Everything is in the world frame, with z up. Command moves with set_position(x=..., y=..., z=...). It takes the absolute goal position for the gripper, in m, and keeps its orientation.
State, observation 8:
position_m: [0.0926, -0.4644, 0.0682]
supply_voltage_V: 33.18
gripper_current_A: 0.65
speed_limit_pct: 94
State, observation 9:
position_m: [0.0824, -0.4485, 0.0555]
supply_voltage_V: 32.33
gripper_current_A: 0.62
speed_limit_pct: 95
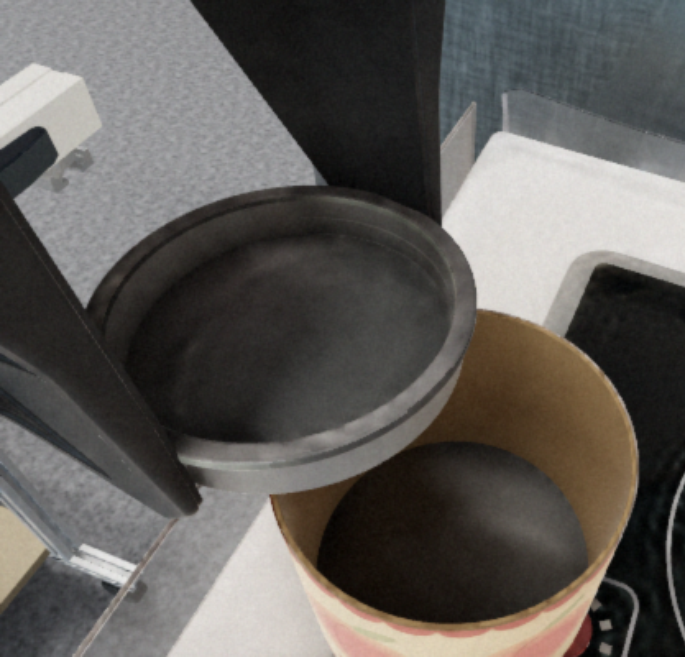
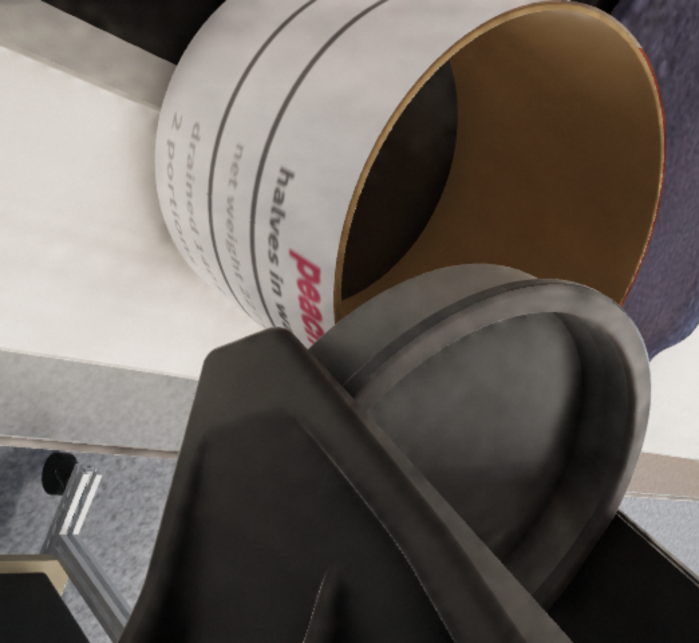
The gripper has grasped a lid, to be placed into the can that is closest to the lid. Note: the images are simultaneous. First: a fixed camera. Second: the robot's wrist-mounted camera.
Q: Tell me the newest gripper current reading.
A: 0.62 A
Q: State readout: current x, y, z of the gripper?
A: [0.0824, -0.4485, 0.0555]
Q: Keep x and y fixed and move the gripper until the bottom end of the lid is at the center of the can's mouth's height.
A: set_position(x=0.0824, y=-0.4485, z=0.0512)
